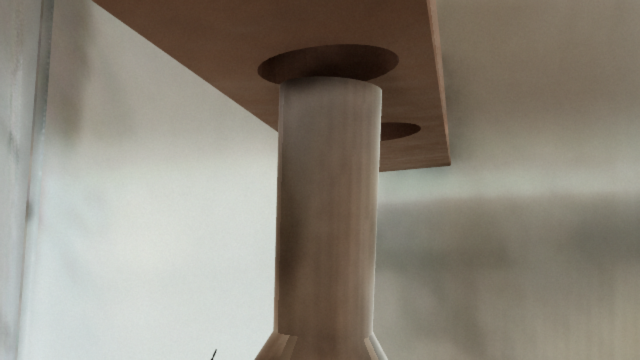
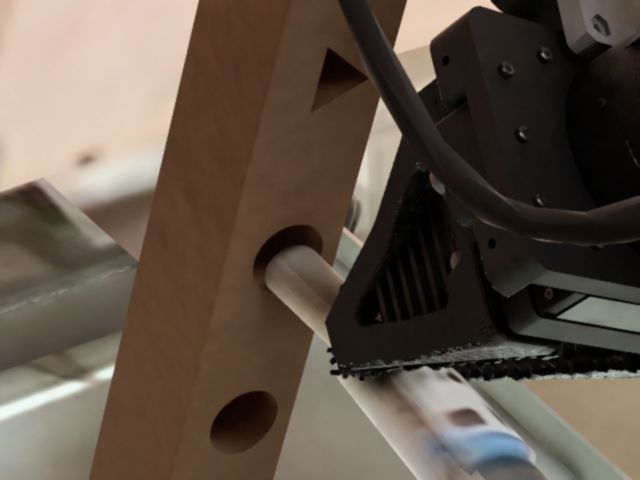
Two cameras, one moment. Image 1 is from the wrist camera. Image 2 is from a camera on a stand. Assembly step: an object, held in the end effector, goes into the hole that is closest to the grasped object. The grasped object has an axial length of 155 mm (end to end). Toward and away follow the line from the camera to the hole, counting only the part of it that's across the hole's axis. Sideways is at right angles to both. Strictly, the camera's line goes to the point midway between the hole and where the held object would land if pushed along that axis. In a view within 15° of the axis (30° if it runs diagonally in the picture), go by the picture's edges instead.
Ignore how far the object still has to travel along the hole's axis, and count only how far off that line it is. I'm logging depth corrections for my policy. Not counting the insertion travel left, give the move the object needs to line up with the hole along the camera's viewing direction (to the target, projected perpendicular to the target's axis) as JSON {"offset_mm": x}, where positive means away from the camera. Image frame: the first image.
{"offset_mm": -1.8}
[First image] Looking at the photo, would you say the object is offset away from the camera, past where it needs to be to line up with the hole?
Yes
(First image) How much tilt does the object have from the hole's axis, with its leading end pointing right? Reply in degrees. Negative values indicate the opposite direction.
+7
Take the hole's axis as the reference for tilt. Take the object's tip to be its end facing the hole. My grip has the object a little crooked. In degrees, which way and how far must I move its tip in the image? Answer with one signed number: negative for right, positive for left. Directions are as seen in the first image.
7°
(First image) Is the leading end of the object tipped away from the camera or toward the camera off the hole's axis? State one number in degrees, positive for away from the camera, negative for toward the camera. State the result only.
0
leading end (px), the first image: (330, 87)
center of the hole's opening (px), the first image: (328, 67)
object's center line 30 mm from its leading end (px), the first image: (318, 271)
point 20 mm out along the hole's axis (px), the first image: (335, 190)
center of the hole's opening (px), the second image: (288, 258)
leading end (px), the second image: (291, 268)
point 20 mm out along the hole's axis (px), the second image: (327, 294)
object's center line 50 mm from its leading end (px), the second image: (377, 363)
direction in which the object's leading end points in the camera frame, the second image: [-0.45, -0.48, 0.75]
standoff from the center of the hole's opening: 2.8 mm
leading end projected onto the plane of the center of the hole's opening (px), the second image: (286, 263)
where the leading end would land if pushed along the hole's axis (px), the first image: (329, 70)
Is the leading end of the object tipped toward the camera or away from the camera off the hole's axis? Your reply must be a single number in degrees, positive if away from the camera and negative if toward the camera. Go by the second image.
+6
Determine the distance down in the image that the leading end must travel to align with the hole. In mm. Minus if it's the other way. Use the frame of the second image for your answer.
-1.5
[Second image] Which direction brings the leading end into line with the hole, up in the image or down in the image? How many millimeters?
up, 1.5 mm
